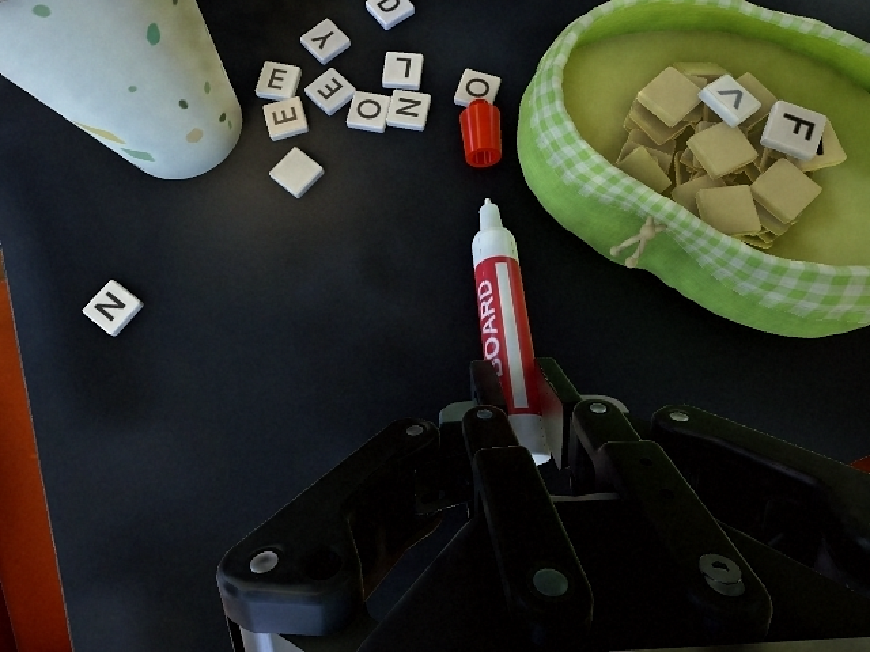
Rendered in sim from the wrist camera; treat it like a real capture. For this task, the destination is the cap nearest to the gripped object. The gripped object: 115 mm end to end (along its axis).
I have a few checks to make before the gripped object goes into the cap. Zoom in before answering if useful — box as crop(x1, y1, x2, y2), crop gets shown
crop(400, 130, 560, 290)
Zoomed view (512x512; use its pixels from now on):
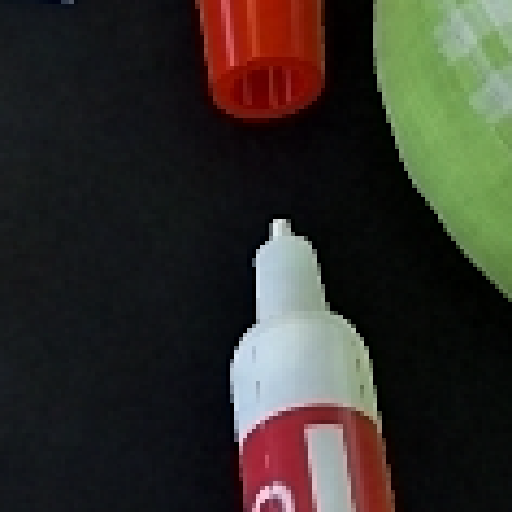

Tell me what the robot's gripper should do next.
Swing the gripped object's rear end 16° away from the viewer, pivoting on its leading end. Move the gripped object 0.0036 m away from the viewer. Then slide it straight in.
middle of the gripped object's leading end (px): (280, 222)
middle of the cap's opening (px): (268, 89)
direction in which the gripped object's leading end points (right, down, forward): [-0.05, -0.87, 0.49]
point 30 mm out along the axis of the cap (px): (286, 283)
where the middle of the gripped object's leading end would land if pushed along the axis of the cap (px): (266, 75)
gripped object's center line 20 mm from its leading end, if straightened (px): (292, 358)
